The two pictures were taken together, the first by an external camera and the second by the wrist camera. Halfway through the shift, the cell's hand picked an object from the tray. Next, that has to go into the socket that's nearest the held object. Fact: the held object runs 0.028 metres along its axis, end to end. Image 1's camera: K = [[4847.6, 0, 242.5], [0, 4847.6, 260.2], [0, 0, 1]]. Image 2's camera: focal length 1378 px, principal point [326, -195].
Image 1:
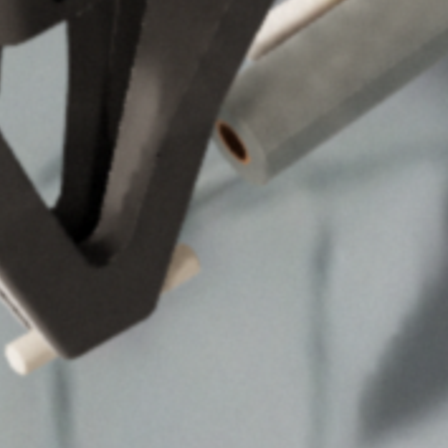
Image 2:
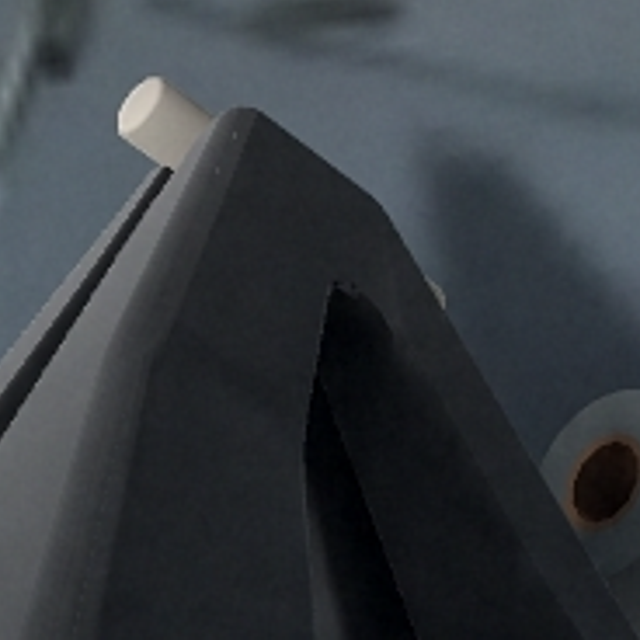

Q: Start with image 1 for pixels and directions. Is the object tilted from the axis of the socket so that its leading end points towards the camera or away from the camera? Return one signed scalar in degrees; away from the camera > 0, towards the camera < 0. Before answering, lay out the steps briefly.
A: If it were straight, the object would be seen about 73° from end-on
It's seen about 69° from end-on
Its rear end leans 73 - 69 = 4° towards the camera, so its leading end points away from the camera
Answer: 4
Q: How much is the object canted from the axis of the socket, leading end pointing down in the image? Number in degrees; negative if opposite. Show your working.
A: Leading end at [191, 256]
20 mm back along its center line: [65, 331]
If it were straight, that would be at [69, 342]
The difference has a component of 11.5 px up in the image
At about 7.85 px/mm, that's 11.5 / 7.85 = 1.5 mm
Its rear end leans asin(1.5 / 20) = 4° that way, so its leading end points down in the image
Answer: 4
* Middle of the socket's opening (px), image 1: [232, 142]
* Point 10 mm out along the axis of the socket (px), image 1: [172, 184]
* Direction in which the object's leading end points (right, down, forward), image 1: [0.80, -0.47, 0.37]
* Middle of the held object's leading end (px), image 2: [426, 318]
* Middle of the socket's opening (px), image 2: [605, 481]
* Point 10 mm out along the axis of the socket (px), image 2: [507, 397]
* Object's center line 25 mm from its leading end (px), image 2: [170, 127]
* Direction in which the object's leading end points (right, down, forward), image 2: [0.70, 0.63, 0.34]
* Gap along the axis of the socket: 12.6 mm
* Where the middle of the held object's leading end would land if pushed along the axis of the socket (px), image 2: [540, 417]
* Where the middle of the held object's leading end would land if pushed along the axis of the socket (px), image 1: [267, 203]
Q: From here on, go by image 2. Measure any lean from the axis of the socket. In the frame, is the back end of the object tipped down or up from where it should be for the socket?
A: down
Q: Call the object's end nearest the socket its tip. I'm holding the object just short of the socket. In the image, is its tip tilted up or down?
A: Up
